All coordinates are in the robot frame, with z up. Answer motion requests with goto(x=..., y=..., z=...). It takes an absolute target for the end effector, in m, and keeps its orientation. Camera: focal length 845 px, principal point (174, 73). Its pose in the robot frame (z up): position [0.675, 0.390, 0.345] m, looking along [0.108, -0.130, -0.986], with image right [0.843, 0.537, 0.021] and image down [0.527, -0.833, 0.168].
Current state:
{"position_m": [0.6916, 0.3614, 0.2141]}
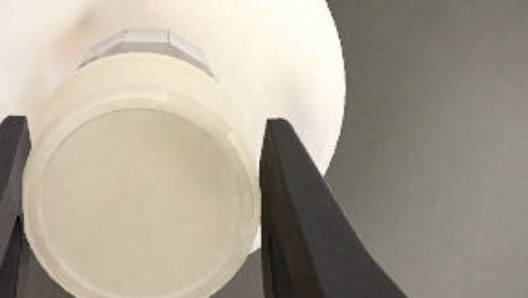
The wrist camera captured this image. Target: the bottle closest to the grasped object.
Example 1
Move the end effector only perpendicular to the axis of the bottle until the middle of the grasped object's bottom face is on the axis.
goto(x=0.6891, y=0.3658, z=0.2141)
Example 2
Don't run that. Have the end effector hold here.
goto(x=0.6916, y=0.3614, z=0.2141)
